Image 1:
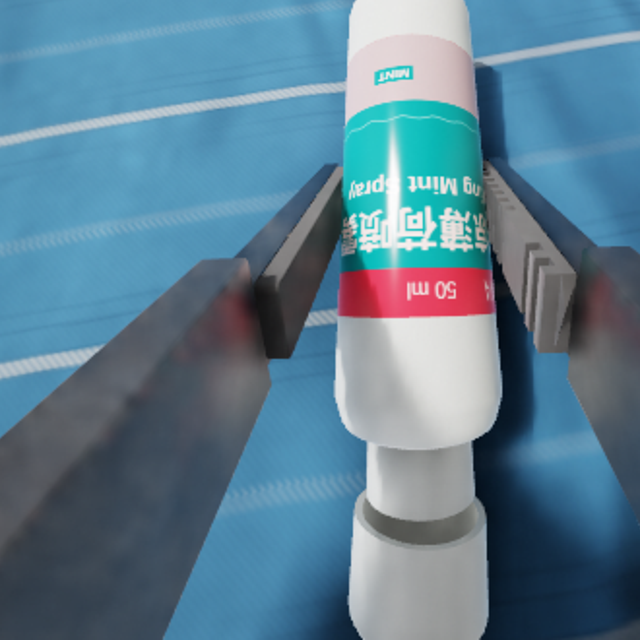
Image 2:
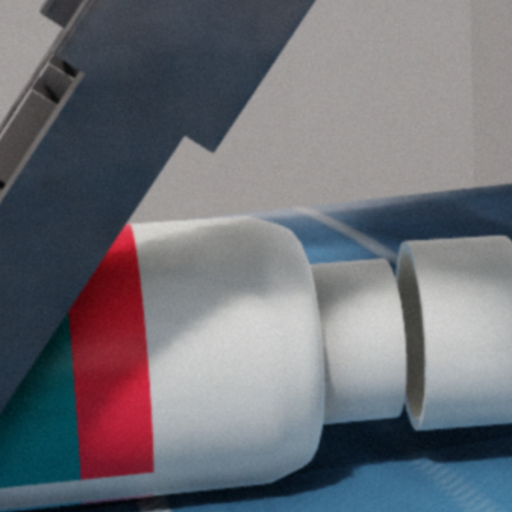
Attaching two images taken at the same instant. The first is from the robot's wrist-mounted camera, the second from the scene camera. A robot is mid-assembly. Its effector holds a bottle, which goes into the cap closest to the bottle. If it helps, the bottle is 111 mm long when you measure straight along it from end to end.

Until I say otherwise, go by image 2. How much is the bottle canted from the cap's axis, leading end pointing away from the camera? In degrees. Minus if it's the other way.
3
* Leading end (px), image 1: (420, 489)
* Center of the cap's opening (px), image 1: (419, 506)
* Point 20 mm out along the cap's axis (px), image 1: (422, 387)
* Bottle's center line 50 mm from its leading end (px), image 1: (414, 230)
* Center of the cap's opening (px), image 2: (410, 335)
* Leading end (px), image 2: (389, 337)
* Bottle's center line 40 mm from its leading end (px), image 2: (71, 365)
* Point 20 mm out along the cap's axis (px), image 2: (254, 346)
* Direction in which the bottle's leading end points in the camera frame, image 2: [0.97, -0.07, 0.24]
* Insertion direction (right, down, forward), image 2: [0.98, -0.06, 0.19]
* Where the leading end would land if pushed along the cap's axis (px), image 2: (409, 336)
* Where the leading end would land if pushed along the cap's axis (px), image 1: (420, 506)
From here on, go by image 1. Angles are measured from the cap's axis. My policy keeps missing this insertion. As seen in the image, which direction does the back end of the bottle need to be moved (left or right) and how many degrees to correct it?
Right, 3 degrees
